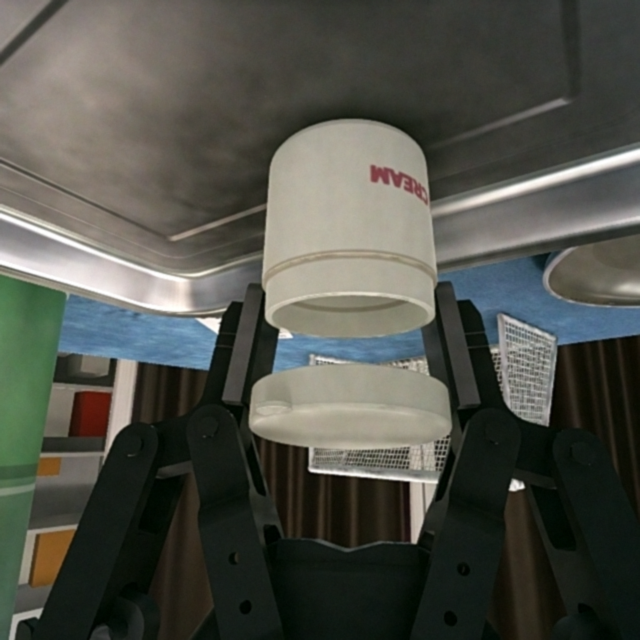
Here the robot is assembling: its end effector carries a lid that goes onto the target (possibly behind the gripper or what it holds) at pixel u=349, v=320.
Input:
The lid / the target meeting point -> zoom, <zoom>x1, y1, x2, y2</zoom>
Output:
<zoom>200, 230, 500, 530</zoom>
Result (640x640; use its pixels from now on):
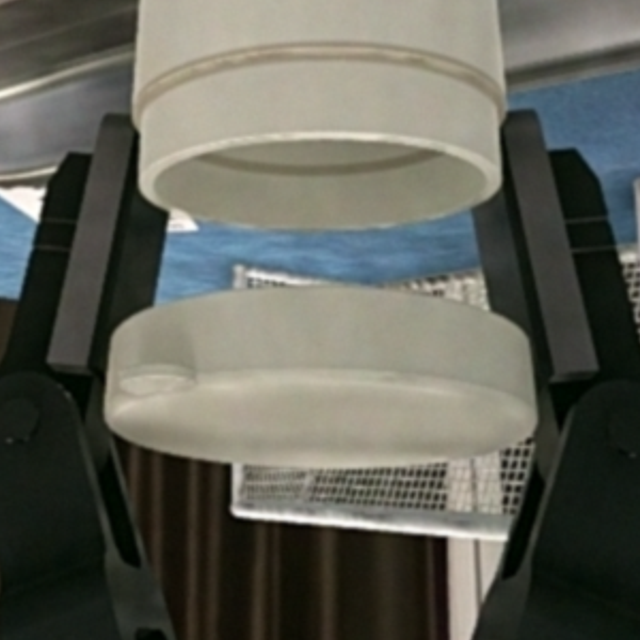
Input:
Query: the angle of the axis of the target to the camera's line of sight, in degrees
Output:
75°
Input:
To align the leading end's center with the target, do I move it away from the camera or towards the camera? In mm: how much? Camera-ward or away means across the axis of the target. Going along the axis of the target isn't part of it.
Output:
Towards, 8.2 mm
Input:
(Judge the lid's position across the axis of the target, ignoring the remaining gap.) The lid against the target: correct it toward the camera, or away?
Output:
toward the camera
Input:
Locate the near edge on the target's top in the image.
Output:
[317, 133]
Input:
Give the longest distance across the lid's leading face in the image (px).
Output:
418 px
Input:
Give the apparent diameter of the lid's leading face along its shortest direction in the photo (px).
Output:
117 px
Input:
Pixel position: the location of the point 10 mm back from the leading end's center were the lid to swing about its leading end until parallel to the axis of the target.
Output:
[318, 433]
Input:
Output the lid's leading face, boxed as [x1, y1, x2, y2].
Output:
[111, 283, 529, 400]
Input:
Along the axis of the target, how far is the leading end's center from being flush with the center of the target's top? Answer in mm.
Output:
19.5 mm
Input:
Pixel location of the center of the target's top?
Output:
[317, 192]
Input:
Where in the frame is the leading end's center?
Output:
[317, 353]
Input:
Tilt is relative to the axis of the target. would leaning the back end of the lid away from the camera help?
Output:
yes
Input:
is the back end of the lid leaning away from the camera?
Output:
no
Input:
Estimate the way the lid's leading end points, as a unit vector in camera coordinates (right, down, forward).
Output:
[0.03, -0.90, 0.43]
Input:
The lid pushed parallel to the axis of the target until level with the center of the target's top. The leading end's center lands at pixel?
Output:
[315, 208]
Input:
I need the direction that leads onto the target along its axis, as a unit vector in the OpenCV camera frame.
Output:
[0.01, -0.96, 0.27]
